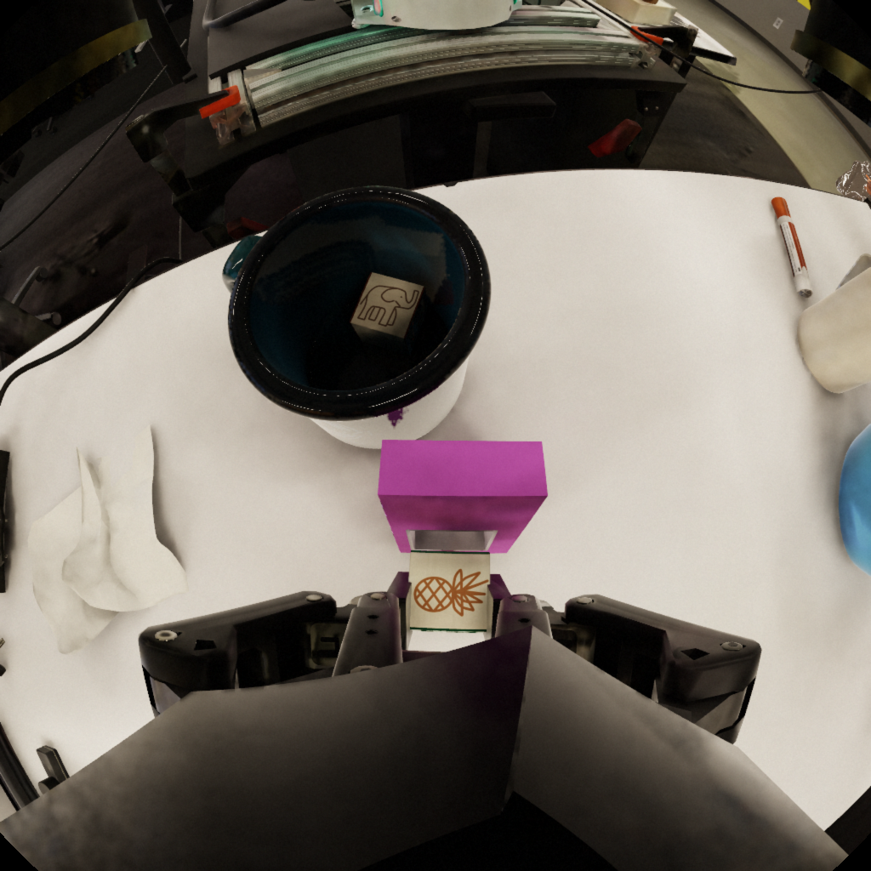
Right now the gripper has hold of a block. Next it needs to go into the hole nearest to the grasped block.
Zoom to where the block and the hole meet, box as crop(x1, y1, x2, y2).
crop(350, 470, 550, 670)
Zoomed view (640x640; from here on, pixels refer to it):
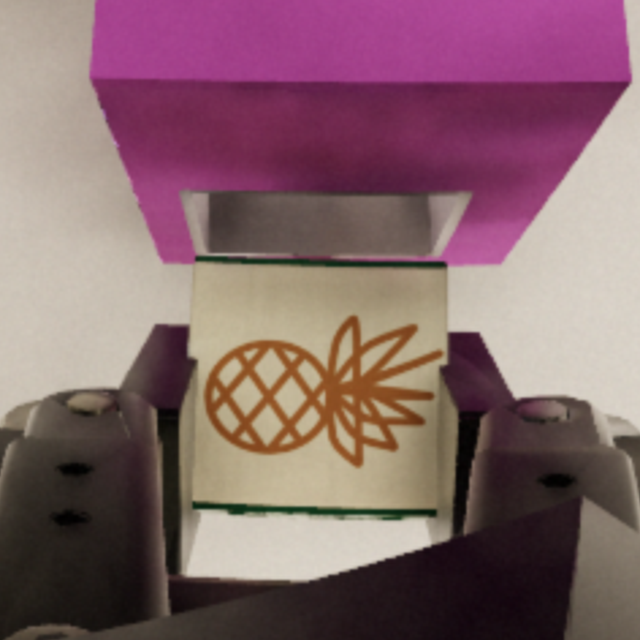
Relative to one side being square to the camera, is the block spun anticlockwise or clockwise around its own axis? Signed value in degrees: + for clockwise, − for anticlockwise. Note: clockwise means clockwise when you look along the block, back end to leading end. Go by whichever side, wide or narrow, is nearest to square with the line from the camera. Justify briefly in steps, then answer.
Across its leading end, its midline runs from [205, 279] to [439, 285]
Square to the camera, that would run from [205, 279] to [439, 286]
So it's rolled about 1° anticlockwise
Answer: -1
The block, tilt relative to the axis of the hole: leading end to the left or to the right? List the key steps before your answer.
Leading end at [322, 283]
20 mm back along its center line: [316, 441]
If it were straight, that would be at [321, 441]
The difference has a component of 4.6 px to the left
At about 8.21 px/mm, that's 4.6 / 8.21 = 0.6 mm
Its back end leans asin(0.6 / 20) = 2° that way, so its leading end points to the right
Answer: right
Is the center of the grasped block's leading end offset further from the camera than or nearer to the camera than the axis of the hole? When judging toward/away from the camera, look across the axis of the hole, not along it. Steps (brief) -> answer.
Leading end at [322, 283], hole at [322, 227]
Gap along the axis ≈ 10.4 mm
Pushed straight in, it lands at [322, 204]
Its miss has a component of 23.0 px nearer to the camera
Scale that way ≈ 1.88 px/mm
Offset = 23.0 / 1.88 = 12.2 mm
Answer: nearer
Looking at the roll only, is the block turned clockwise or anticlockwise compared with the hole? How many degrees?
2 deg anticlockwise
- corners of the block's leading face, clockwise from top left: [193, 254], [448, 260], [430, 306], [215, 301]
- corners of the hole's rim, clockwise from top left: [191, 193], [460, 195], [430, 254], [206, 253]
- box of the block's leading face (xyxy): [193, 254, 448, 306]
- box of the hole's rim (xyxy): [191, 193, 460, 254]
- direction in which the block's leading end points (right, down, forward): [0.04, -0.88, 0.48]
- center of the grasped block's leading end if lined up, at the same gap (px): [321, 301]
